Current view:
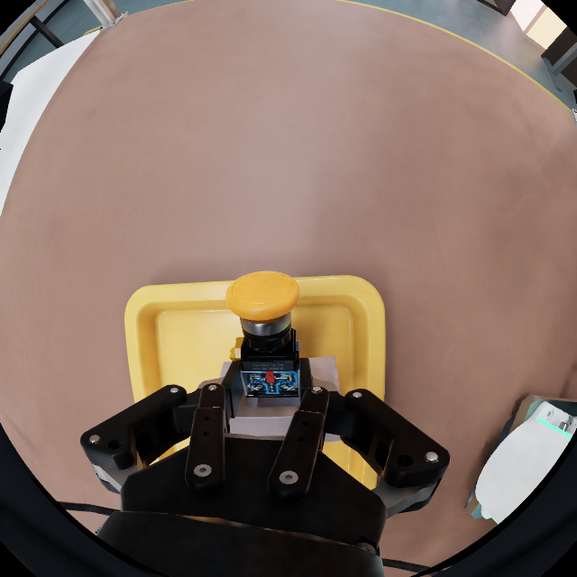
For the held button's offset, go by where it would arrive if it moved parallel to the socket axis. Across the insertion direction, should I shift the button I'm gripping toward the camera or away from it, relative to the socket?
I should shift it away from the camera.

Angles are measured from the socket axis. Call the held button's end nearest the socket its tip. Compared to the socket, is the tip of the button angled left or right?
Left.

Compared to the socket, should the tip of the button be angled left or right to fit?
Right.
